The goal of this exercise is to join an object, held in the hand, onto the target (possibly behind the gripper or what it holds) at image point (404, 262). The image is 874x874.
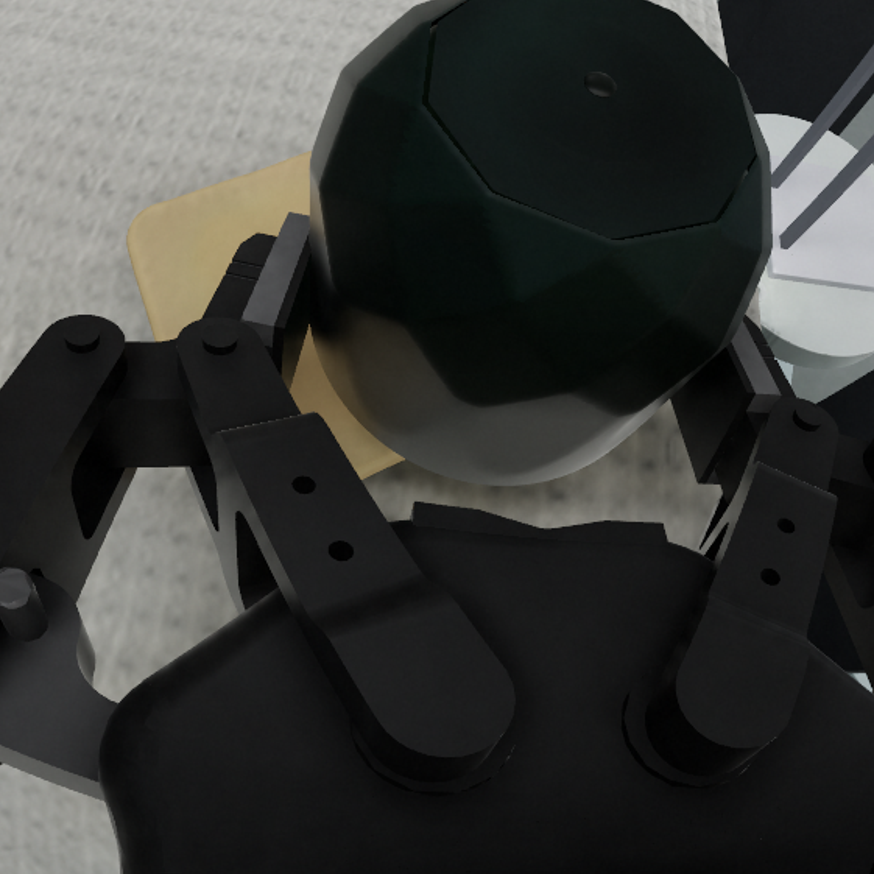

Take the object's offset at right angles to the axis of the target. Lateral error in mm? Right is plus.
21.3 mm
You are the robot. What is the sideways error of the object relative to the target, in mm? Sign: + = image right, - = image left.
+21.3 mm
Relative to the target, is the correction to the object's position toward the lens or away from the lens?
Away from the lens
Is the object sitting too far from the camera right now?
No
